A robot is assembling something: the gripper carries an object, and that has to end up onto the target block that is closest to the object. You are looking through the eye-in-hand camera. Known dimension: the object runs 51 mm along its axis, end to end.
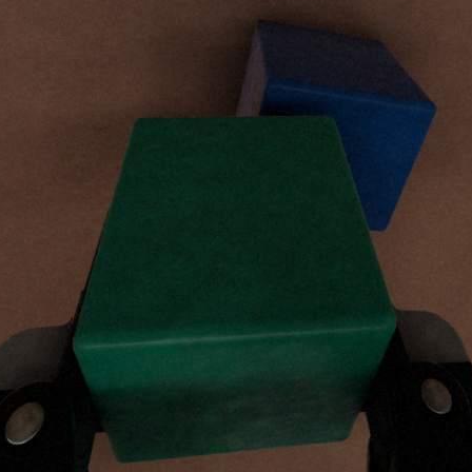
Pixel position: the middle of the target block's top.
(334, 166)

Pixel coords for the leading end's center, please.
(235, 181)

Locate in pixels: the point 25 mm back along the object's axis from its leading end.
(236, 267)

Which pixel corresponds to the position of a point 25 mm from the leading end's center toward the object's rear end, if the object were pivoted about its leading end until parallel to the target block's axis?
(236, 257)

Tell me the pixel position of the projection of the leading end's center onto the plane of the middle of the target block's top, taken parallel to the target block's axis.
(235, 171)

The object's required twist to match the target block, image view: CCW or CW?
CW

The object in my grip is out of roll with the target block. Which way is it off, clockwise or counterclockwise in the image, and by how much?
Counterclockwise, by 10°.

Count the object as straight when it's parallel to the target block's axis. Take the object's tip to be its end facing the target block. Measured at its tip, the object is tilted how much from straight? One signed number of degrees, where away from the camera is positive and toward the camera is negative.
-9°

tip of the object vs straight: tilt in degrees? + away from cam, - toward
-9°

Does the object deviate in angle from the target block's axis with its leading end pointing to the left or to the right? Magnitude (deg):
1 degree right

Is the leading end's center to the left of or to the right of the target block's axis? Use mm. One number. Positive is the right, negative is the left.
-28.5

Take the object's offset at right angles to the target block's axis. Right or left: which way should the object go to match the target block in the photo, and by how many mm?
Right, 28.5 mm

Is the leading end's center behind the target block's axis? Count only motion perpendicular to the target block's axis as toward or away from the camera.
no

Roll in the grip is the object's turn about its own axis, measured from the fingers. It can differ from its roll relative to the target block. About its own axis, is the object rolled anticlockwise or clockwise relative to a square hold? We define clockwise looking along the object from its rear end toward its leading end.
anticlockwise

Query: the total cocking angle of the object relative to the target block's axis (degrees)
9
